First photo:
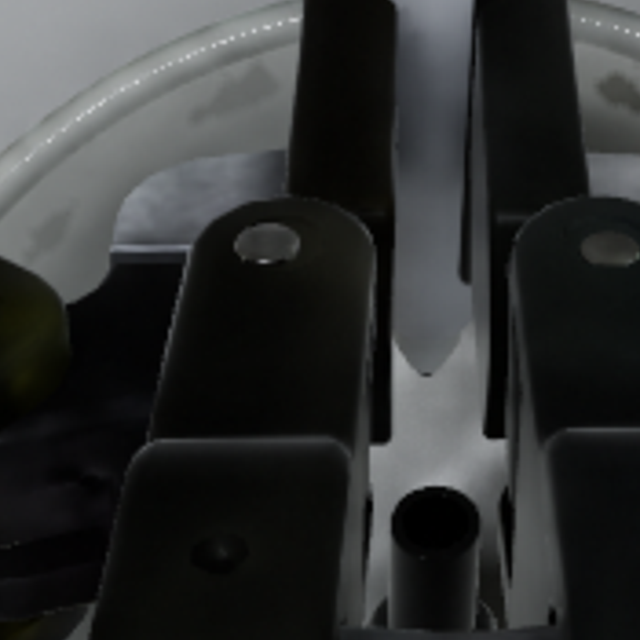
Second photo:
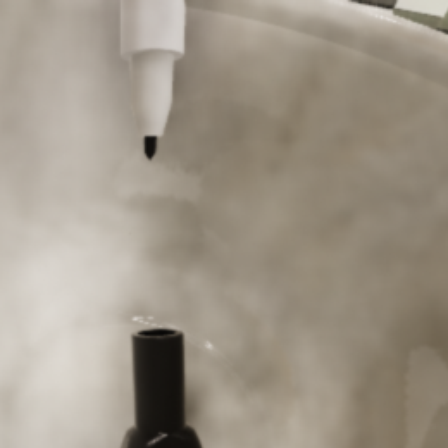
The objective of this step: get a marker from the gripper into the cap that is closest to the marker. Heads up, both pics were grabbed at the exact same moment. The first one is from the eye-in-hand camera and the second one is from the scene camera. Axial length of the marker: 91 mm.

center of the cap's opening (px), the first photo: (435, 521)
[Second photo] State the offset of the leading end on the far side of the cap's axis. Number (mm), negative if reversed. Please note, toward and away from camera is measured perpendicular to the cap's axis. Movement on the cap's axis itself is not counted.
-5
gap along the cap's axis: 31 mm
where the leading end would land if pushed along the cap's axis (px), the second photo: (156, 337)
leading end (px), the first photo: (425, 375)
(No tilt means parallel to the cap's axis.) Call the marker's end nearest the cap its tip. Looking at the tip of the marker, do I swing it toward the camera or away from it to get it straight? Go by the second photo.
Toward
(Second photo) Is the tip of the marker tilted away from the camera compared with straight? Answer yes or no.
yes
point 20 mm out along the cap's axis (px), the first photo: (440, 405)
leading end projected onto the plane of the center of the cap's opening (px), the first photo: (419, 559)
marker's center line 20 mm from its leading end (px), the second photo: (152, 27)
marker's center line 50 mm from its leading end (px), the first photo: (436, 88)
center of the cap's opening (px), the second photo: (157, 332)
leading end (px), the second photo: (149, 161)
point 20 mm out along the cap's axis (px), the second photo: (153, 226)
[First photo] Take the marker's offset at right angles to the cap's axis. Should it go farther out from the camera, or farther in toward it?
Farther out from the camera, 5 mm.
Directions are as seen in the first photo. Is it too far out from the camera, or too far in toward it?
Too far in toward the camera, 5 mm.
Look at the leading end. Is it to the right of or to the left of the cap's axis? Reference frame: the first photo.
left
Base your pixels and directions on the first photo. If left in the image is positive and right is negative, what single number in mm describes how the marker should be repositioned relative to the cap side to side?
-2 mm
